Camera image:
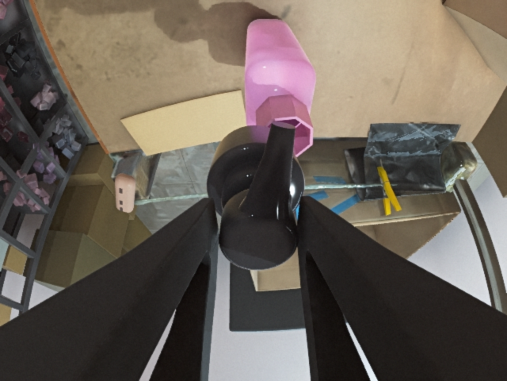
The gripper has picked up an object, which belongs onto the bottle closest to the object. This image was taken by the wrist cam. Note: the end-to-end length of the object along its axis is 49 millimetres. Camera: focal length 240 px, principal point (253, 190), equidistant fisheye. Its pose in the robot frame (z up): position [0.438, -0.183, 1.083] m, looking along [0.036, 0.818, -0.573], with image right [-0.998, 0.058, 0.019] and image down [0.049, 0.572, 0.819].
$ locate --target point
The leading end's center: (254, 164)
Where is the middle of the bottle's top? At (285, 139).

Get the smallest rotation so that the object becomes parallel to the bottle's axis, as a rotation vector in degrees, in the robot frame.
[-24, 2, 0]

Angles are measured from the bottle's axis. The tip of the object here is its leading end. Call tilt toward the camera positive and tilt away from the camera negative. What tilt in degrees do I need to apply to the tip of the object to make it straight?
+24°

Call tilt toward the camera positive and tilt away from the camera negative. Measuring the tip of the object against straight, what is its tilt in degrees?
-24°

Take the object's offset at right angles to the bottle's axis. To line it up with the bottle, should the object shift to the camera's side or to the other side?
the other side

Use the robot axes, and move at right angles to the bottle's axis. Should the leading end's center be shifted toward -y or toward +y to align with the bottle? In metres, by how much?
+y, 0.0043 m

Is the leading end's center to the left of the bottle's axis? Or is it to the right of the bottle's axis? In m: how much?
left, 0.0154 m

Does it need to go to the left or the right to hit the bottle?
right

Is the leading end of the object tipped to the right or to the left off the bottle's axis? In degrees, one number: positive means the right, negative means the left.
-3

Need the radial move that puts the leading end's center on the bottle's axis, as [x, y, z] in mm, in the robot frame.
[-15.7, 4.3, 0.0]

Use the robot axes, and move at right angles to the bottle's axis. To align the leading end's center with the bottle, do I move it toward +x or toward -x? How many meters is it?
-x, 0.0157 m

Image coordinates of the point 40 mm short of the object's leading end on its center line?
(257, 224)

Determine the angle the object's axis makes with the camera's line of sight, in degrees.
25°

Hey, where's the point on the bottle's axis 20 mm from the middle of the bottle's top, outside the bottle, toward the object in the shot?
(290, 170)

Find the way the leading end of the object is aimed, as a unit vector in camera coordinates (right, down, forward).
[-0.02, -0.51, 0.86]

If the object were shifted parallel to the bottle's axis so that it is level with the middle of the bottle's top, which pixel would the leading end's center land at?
(253, 134)

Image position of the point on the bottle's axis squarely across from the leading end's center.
(290, 169)
